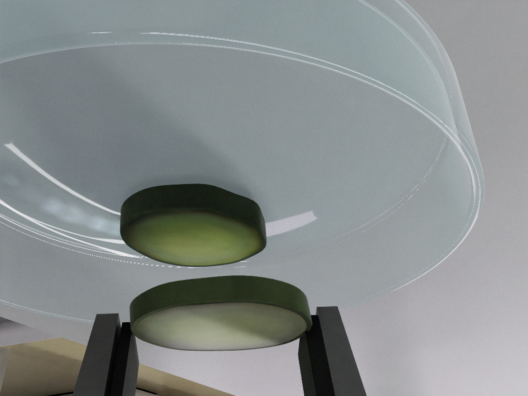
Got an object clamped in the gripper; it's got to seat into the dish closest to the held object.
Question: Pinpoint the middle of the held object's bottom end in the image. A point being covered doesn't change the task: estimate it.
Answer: [219, 307]
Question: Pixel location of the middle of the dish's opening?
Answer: [188, 247]
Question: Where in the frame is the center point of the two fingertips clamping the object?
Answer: [219, 337]
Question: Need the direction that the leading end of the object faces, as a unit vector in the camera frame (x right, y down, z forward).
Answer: [-0.05, -0.87, 0.49]
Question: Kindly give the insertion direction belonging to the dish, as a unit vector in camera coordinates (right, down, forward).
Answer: [-0.04, -0.87, 0.50]
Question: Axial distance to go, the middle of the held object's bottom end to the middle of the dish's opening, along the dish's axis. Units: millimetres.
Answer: 6.8 mm
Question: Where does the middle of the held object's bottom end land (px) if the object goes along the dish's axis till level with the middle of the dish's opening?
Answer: [219, 273]
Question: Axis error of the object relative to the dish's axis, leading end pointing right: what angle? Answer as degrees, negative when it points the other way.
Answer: 0
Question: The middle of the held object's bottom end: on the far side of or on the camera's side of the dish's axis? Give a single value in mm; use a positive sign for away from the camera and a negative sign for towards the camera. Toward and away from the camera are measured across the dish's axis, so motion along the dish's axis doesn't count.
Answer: 12.1
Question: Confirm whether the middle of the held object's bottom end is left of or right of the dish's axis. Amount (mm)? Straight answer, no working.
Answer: Right, 5.7 mm
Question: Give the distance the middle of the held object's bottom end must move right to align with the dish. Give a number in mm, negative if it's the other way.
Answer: -5.7
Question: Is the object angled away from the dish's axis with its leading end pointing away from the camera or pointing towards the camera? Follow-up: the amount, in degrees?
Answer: 0 deg
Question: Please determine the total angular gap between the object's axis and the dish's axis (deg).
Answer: 0 deg
